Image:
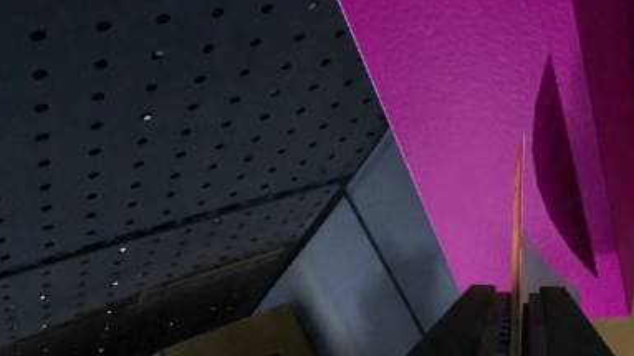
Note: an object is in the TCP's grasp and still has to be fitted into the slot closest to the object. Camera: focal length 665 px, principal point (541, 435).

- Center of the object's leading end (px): (539, 225)
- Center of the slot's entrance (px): (557, 183)
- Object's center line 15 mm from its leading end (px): (539, 288)
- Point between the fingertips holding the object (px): (516, 353)
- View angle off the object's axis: 53°
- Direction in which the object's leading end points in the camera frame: [0.01, -0.94, 0.34]
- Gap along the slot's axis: 15.7 mm
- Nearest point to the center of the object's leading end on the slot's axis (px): (542, 226)
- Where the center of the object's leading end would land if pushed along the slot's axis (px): (555, 182)
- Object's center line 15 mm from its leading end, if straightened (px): (523, 272)
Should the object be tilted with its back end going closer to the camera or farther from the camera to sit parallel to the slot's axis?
Closer
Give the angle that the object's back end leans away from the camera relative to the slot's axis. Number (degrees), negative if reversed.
13
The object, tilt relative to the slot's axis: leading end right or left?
Left
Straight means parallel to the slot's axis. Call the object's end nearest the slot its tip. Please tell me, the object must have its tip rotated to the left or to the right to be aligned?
To the right.
